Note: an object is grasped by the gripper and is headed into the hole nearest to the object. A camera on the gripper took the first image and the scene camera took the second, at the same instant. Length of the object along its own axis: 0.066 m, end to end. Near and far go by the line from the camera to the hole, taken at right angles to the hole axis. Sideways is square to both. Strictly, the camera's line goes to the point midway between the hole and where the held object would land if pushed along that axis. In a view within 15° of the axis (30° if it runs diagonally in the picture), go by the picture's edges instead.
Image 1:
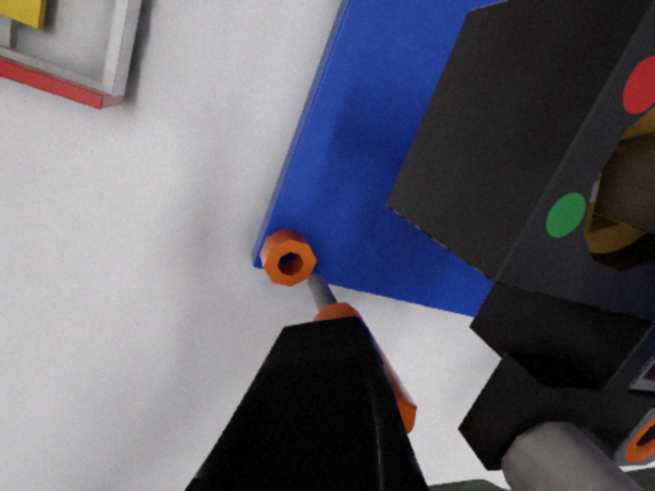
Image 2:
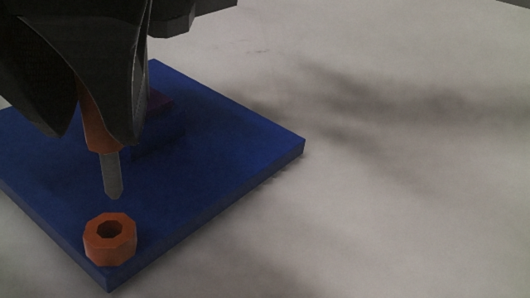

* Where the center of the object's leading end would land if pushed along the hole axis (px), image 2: (117, 219)
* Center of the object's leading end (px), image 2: (115, 197)
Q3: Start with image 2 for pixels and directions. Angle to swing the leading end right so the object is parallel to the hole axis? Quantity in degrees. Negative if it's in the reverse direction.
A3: -1
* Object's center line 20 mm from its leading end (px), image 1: (328, 307)
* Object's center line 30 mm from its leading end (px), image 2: (106, 138)
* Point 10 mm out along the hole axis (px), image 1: (295, 275)
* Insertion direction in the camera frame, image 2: [-0.12, 0.80, 0.59]
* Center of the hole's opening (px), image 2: (109, 229)
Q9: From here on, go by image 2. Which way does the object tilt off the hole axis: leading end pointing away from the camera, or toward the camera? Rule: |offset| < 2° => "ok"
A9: ok
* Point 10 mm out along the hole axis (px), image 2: (107, 212)
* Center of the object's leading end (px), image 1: (313, 277)
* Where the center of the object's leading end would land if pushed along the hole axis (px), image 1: (305, 262)
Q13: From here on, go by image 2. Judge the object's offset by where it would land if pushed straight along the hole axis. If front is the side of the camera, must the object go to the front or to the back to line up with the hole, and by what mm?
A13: To the front, 5 mm.
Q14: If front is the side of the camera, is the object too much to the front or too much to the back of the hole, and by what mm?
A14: Too much to the back, 5 mm.
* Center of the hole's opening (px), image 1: (290, 264)
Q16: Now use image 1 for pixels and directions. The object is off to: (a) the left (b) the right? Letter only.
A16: b
